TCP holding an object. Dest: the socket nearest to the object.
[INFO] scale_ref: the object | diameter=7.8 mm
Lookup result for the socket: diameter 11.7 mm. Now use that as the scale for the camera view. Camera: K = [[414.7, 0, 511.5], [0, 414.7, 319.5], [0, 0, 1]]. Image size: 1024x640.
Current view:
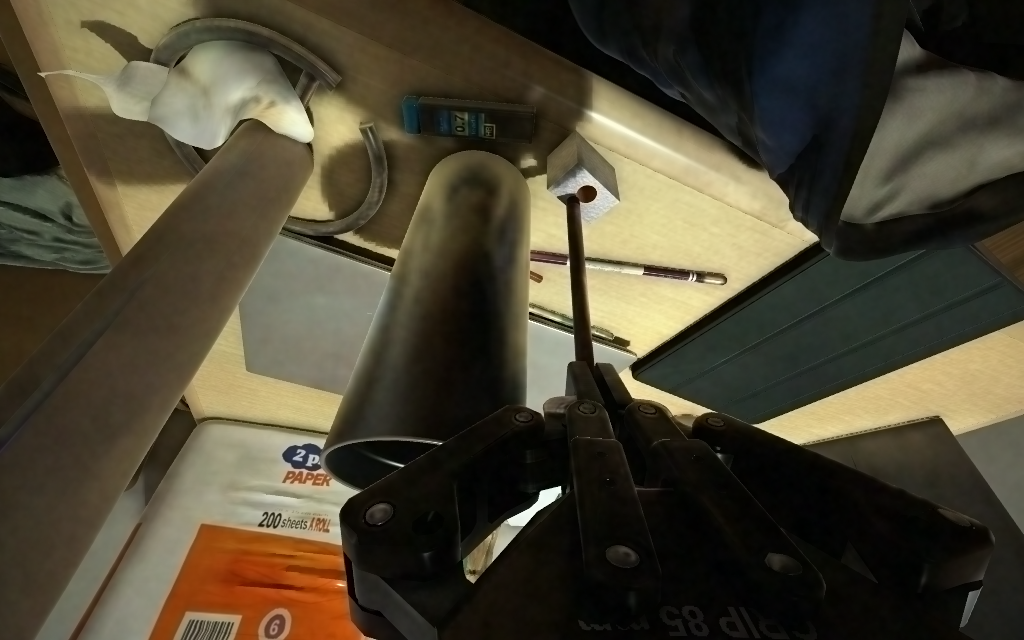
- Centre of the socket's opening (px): (586, 194)
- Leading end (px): (572, 200)
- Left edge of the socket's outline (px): (576, 195)
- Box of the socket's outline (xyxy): [576, 185, 597, 203]
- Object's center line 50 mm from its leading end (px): (577, 265)
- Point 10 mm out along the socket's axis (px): (587, 204)
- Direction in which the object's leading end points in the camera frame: [0.04, -0.82, 0.57]
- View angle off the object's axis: 39°
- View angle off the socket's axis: 34°
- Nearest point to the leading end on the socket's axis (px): (586, 196)
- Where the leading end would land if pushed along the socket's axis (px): (572, 198)
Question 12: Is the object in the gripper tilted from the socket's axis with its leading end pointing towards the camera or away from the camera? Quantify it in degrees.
Towards, 4°
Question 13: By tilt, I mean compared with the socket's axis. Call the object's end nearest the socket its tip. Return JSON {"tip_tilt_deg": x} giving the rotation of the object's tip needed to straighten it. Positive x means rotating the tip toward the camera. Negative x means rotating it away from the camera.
{"tip_tilt_deg": -4}
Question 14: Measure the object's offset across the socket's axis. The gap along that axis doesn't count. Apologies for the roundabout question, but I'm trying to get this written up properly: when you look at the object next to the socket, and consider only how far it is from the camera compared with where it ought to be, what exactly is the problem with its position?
It's too far from the camera
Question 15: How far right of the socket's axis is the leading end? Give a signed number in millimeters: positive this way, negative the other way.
-8.0
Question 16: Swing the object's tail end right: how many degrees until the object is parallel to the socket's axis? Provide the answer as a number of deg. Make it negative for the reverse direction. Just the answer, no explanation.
-1
